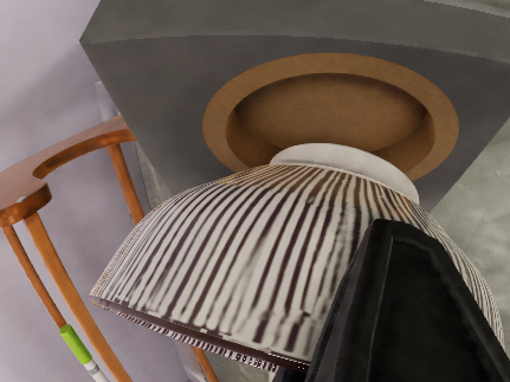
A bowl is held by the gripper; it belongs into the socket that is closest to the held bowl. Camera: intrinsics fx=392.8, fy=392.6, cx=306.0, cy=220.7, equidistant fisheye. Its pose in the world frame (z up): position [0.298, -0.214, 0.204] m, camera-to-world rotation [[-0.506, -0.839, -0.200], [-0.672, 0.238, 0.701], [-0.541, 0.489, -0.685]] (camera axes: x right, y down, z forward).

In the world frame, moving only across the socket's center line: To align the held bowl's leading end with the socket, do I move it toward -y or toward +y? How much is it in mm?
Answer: +y, 7.9 mm
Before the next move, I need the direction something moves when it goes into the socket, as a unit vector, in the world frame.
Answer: [0.70, 0.00, -0.72]
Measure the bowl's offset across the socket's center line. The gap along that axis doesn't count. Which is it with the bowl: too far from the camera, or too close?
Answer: Too close to the camera, 7.0 mm.
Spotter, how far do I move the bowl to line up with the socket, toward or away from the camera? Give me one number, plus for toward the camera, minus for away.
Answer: -7.0 mm
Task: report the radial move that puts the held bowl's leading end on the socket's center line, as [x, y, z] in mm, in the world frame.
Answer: [-1.5, 7.9, -1.5]
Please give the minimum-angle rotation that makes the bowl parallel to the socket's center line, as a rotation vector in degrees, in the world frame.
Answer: [5, -12, 5]
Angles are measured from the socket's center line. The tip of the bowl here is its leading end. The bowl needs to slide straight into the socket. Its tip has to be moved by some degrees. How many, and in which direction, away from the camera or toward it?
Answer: 4 degrees, toward the camera.
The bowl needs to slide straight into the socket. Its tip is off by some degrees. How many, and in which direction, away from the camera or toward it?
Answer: 4 degrees, away from the camera.
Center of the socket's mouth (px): (330, 143)
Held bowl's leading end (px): (342, 189)
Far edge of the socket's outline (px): (331, 188)
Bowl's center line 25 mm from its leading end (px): (323, 260)
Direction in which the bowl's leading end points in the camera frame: [0.27, -0.88, 0.39]
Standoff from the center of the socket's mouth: 21.6 mm
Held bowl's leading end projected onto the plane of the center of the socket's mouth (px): (342, 132)
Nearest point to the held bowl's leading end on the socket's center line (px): (330, 197)
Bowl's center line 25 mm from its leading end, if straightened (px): (342, 264)
